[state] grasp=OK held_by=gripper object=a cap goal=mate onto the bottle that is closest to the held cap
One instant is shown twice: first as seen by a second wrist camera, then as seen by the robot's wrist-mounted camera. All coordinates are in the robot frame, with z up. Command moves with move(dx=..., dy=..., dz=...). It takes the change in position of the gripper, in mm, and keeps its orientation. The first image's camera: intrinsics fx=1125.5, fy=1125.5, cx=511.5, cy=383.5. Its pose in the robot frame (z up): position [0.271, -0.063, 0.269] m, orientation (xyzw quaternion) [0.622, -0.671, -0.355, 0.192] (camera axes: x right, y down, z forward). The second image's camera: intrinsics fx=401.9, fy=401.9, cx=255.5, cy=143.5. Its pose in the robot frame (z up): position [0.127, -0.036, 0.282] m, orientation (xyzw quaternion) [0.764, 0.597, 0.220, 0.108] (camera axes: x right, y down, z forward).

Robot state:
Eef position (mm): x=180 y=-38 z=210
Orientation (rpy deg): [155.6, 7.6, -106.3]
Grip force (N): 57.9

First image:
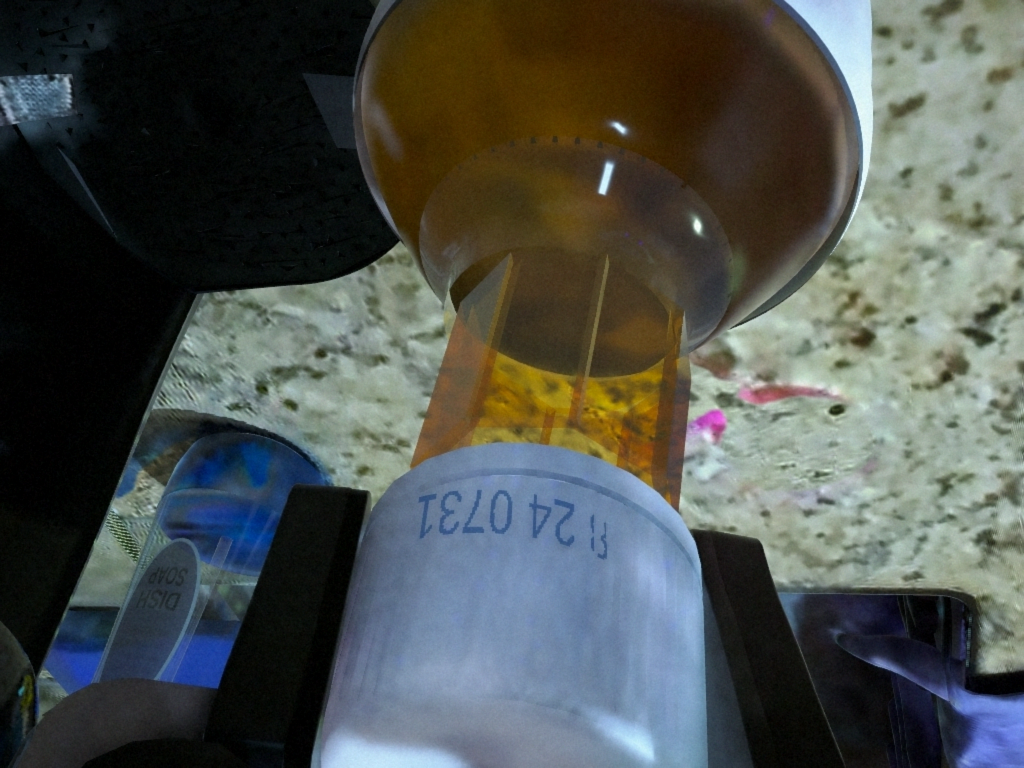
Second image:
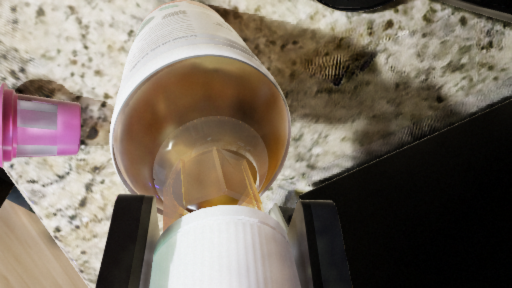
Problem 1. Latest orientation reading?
[155.6, 7.6, -106.3]
